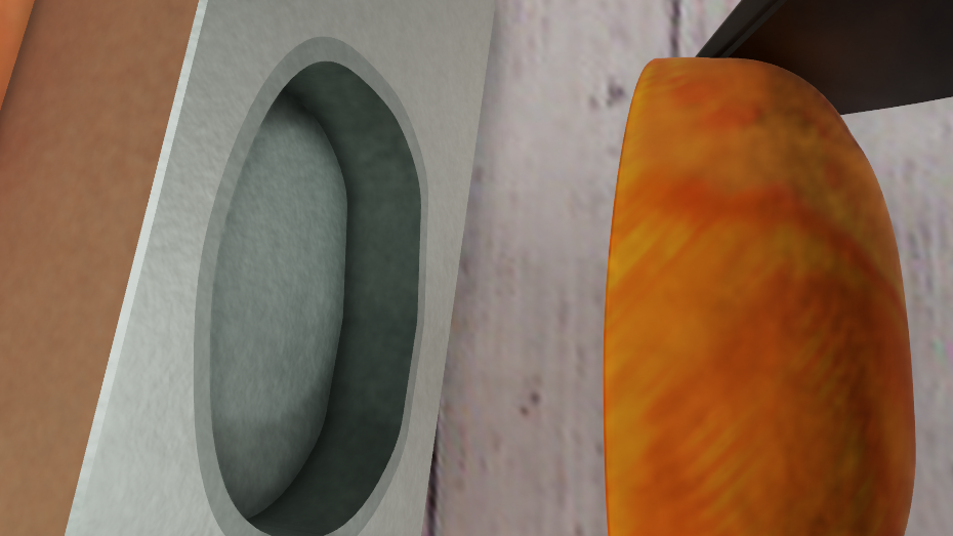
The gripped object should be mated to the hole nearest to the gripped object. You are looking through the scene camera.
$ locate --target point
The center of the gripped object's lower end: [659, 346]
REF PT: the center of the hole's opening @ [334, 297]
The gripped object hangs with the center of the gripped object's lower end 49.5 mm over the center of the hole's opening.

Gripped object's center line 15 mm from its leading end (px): [801, 349]
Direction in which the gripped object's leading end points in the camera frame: [-0.91, 0.03, 0.42]
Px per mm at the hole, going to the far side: 3.9
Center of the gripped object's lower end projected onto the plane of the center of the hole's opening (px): [299, 328]
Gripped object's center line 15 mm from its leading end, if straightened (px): [801, 353]

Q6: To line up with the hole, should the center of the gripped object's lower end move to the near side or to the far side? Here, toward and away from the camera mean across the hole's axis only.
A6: Far side

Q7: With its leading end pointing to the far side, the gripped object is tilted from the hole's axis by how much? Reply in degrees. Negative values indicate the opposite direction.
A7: 0.7

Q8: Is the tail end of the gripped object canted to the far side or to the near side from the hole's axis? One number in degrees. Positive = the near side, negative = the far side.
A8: 0.7

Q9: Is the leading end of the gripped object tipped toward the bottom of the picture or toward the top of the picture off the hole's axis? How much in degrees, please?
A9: 1.5° down

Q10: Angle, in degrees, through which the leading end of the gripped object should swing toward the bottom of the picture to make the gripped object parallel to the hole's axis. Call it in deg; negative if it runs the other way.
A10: -1.5
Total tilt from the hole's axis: 1.6°
